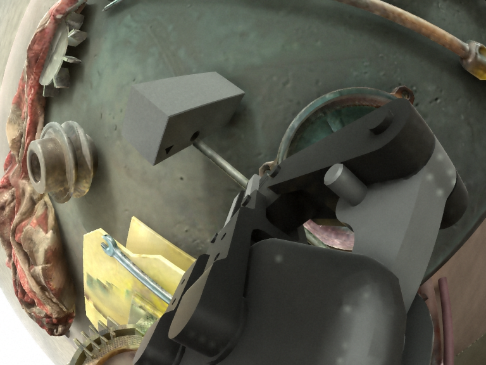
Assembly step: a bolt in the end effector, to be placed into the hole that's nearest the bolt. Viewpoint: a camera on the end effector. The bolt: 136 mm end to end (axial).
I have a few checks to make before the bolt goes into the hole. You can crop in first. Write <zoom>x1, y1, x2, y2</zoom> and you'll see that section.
<zoom>160, 100, 260, 200</zoom>
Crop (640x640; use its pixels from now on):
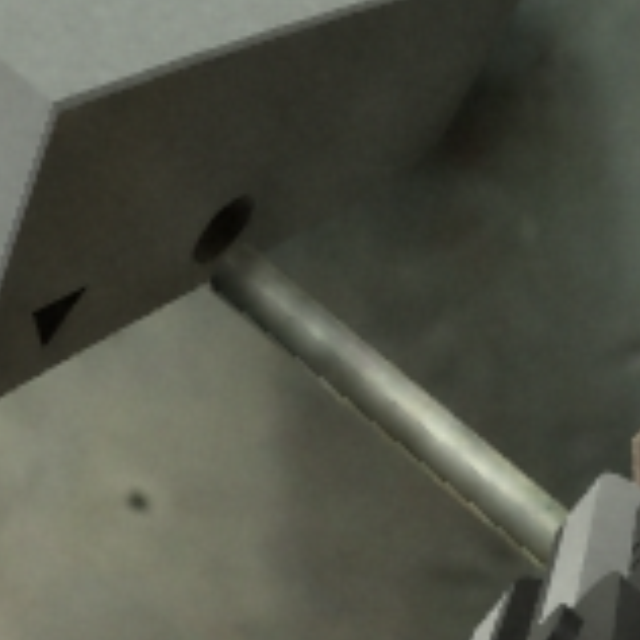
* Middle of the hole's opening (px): (223, 230)
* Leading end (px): (228, 267)
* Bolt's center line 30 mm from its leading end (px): (463, 463)
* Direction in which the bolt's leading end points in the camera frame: [-0.77, -0.64, 0.04]
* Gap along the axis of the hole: 1.3 mm
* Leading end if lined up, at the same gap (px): (233, 238)

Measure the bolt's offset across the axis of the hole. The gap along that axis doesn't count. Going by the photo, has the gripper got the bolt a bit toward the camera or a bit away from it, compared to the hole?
A bit away from the camera, 4.2 mm.

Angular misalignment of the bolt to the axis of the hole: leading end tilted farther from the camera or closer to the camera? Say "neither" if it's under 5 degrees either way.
neither

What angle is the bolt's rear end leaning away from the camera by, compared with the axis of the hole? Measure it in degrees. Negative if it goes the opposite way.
1

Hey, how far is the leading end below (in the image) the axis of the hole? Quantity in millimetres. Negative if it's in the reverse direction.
2.4

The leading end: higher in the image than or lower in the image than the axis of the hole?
Lower
